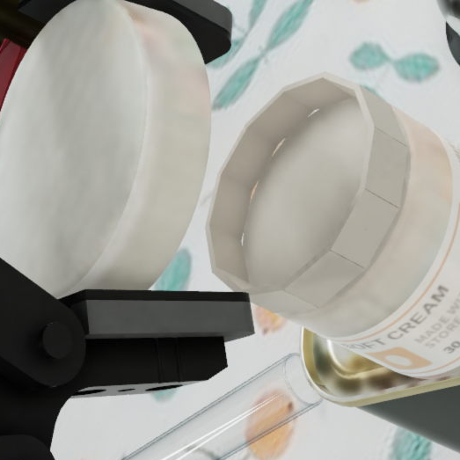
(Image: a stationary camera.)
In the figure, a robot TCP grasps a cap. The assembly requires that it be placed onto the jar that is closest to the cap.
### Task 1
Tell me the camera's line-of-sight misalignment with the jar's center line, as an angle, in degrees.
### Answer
56°
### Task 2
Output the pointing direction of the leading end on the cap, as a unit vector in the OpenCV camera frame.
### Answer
[0.80, 0.25, 0.54]
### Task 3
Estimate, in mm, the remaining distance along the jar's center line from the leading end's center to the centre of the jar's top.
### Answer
36.8 mm
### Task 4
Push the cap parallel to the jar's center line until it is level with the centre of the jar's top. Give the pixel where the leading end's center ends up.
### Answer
[269, 236]
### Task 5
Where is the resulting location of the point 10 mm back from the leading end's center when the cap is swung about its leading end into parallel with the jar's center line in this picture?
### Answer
[72, 134]
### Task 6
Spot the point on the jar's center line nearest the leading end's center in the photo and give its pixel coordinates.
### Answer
[137, 99]
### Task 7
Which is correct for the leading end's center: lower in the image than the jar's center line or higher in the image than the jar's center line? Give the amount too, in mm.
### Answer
Lower, 11.0 mm
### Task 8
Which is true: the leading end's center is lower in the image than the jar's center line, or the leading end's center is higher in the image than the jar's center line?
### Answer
Lower
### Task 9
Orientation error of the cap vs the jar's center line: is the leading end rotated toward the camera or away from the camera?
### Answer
Away
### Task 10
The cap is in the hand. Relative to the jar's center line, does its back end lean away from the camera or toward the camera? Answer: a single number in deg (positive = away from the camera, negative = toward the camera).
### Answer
-7
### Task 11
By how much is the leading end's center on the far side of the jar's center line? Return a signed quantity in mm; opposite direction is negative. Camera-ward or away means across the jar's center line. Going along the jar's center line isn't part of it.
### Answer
-4.6
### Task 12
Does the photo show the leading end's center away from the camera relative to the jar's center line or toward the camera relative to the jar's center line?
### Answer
Toward
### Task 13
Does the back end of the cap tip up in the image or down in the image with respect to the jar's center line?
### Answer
Down
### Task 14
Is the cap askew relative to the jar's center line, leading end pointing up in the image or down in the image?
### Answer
Up
